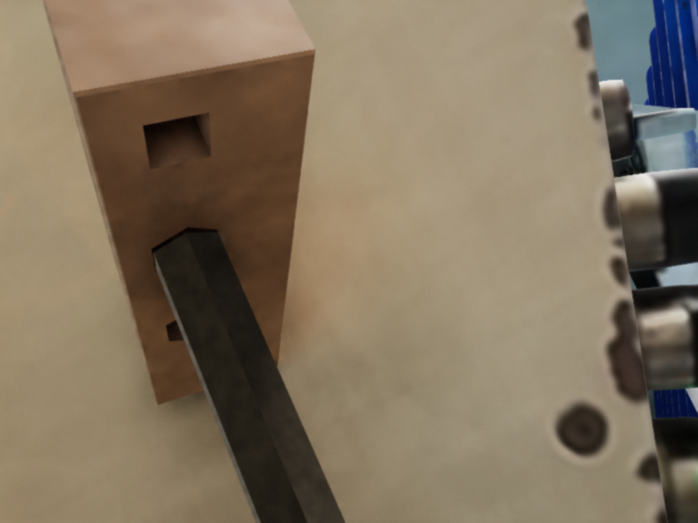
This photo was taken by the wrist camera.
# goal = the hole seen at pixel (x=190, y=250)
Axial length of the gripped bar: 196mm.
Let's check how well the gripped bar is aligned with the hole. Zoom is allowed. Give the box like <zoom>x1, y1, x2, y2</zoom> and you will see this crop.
<zoom>0, 20, 430, 450</zoom>
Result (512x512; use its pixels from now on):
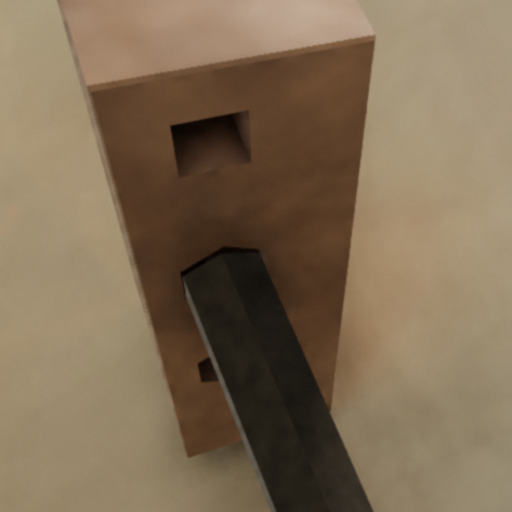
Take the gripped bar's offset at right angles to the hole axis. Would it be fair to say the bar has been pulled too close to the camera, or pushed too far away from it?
pulled
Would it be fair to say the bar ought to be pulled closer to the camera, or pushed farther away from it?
pushed
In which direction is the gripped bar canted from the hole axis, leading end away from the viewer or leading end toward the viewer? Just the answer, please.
toward
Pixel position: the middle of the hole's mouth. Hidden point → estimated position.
(226,274)
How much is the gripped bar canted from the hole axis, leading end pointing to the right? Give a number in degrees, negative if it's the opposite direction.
-3
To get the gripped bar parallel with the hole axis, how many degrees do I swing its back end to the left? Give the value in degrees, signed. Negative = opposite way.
+3
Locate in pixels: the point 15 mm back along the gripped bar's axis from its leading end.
(270,390)
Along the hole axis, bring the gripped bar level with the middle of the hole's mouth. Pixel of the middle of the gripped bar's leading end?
(208,235)
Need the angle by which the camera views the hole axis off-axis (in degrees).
57 degrees
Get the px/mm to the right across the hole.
8.0
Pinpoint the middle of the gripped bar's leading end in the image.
(222,274)
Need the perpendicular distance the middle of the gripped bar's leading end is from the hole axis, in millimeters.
9.4 mm
